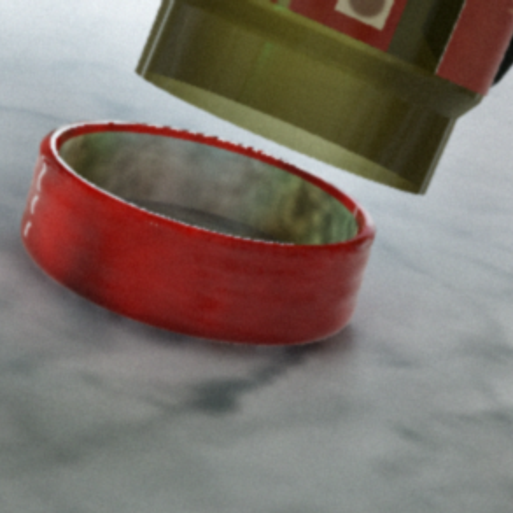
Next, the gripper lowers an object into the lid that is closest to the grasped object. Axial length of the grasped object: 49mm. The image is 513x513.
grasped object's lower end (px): (283, 133)
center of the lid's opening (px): (214, 180)
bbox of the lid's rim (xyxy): [55, 122, 365, 244]
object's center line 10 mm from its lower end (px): (312, 61)
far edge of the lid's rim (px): (227, 141)
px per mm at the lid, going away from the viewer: 2.2
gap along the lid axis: 0.008 m
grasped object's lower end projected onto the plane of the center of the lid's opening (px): (268, 189)
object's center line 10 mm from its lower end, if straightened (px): (303, 59)
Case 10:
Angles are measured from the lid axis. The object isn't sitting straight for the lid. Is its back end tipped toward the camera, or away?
Away
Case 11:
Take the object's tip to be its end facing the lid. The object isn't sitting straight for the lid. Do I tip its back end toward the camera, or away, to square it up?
Toward
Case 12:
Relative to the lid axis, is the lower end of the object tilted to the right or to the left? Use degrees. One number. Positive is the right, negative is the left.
-7
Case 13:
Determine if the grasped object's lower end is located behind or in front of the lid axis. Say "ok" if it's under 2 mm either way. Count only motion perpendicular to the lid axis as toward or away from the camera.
behind
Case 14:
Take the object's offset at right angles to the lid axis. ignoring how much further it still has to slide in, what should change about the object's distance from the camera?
make it closer
